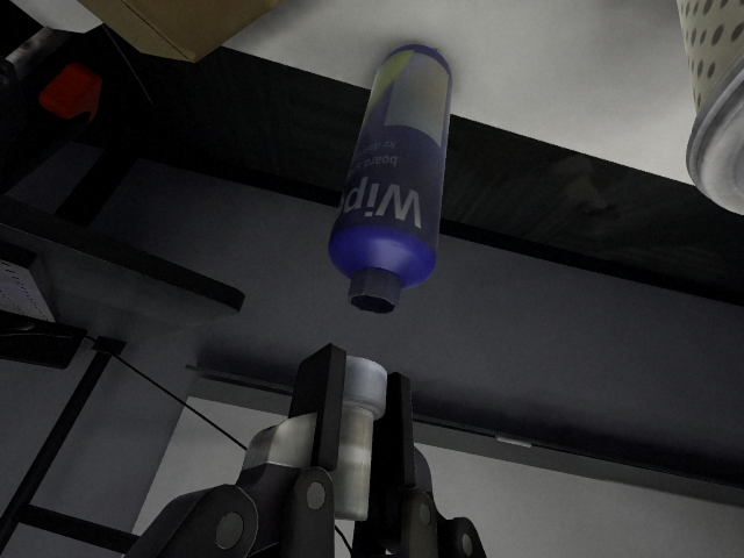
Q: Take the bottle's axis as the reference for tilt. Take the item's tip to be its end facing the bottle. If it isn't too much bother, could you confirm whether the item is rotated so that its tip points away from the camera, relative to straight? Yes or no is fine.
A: Yes

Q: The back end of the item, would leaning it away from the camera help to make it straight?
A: Yes

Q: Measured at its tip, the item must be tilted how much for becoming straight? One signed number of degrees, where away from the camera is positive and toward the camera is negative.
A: -16°

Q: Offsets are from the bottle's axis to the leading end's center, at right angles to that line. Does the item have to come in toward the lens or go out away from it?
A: in

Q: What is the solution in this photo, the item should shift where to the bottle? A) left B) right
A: B

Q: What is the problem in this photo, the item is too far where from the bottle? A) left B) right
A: A

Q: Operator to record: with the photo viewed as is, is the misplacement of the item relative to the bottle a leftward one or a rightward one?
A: Leftward

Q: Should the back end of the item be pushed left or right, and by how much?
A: Left, 5°
